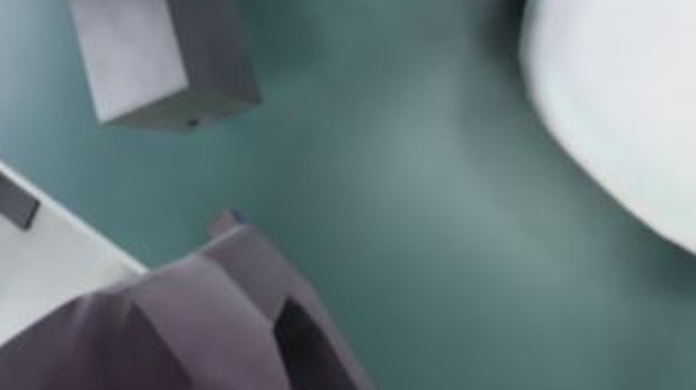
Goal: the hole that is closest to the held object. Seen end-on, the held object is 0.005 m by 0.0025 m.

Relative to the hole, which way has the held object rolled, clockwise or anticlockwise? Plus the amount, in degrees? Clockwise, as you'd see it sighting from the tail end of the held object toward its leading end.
Unclear from this view: somewhere between 4.0° clockwise and 27.0° anticlockwise. I'd look again from closer, or from another side.
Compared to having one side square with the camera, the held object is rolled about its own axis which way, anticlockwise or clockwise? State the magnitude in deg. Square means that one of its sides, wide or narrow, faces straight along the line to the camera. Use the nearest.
Can't tell exactly from this view: somewhere between 19.0° anticlockwise and 49.0° anticlockwise. A closer look or another angle would help.
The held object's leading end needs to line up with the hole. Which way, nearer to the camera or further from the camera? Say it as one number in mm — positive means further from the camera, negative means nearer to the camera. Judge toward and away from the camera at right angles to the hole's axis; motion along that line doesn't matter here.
-2.9
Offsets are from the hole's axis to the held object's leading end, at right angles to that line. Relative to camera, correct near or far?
Near
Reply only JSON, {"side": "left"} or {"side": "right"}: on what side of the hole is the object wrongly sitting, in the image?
{"side": "left"}
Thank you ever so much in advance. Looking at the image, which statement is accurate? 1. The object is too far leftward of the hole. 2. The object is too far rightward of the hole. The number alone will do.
1
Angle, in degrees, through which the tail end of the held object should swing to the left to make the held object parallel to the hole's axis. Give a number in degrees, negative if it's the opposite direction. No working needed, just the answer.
17.7
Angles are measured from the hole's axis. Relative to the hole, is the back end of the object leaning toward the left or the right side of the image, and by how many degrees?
Toward the right side, 17.7 degrees
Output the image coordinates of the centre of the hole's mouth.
[205, 118]
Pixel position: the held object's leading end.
[219, 216]
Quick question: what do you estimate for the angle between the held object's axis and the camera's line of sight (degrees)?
78.3
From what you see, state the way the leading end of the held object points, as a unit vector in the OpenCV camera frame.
[-0.53, -0.80, 0.27]
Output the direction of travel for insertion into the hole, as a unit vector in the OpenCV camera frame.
[-0.26, -0.95, 0.18]
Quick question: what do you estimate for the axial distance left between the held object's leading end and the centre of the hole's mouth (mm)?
13.8
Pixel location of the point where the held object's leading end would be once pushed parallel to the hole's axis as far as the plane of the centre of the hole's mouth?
[195, 125]
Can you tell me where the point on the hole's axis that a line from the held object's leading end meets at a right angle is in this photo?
[230, 211]
